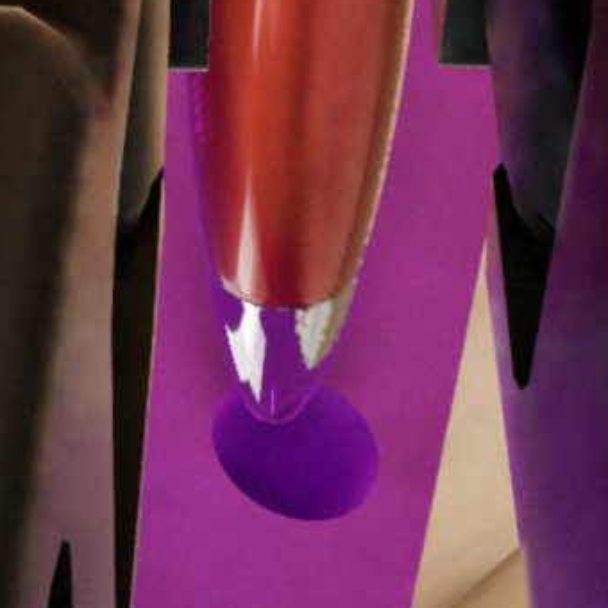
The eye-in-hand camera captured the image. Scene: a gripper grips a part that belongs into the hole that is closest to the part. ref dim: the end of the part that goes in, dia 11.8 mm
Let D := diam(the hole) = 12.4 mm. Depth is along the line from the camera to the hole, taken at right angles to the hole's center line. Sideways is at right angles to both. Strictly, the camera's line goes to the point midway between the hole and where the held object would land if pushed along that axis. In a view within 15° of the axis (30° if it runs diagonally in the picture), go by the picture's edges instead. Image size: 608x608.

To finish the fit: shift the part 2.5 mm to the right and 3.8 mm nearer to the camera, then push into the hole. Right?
Not yet. That move goes the wrong way. Tilt the part's back end 13° to the right and 5° further from the camera, pivoting on its leading end. Shift the part 2.5 mm to the right and 3.8 mm further from the camera. Then slide it straight in.
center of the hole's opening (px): [296, 444]
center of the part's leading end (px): [274, 403]
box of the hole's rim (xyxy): [212, 373, 378, 520]
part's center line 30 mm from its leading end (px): [296, 73]
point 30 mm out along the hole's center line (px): [436, 151]
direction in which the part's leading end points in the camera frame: [-0.04, 0.80, 0.59]
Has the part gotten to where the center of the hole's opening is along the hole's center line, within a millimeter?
no
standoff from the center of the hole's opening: 7.0 mm
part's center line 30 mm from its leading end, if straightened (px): [419, 87]
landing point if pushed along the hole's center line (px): [245, 466]
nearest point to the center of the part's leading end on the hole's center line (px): [325, 382]
